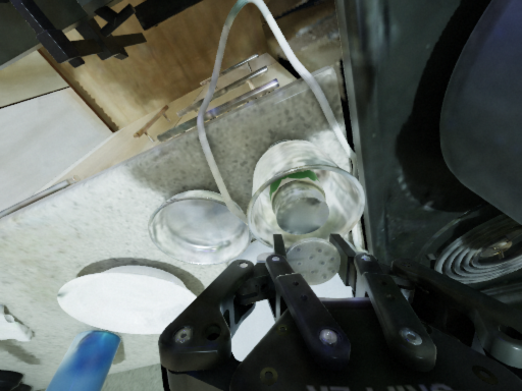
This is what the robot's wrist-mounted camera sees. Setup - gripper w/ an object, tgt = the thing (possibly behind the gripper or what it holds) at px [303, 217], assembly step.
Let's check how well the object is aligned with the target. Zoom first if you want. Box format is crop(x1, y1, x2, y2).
crop(240, 160, 390, 310)
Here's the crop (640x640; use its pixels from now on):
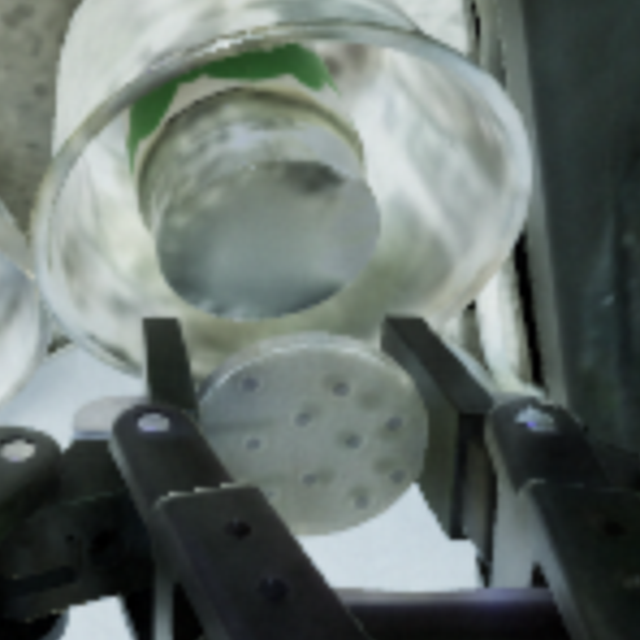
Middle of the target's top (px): (269,248)
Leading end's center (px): (301,428)
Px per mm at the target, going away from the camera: 3.8
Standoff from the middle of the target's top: 28 mm
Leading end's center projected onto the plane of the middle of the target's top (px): (264,299)
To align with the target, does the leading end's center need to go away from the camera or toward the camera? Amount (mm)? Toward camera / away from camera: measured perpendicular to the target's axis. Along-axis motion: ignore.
Toward, 13 mm
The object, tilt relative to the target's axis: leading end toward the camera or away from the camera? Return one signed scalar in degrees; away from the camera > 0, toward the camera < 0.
16
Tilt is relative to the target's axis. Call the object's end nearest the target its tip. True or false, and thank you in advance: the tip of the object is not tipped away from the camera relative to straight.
False
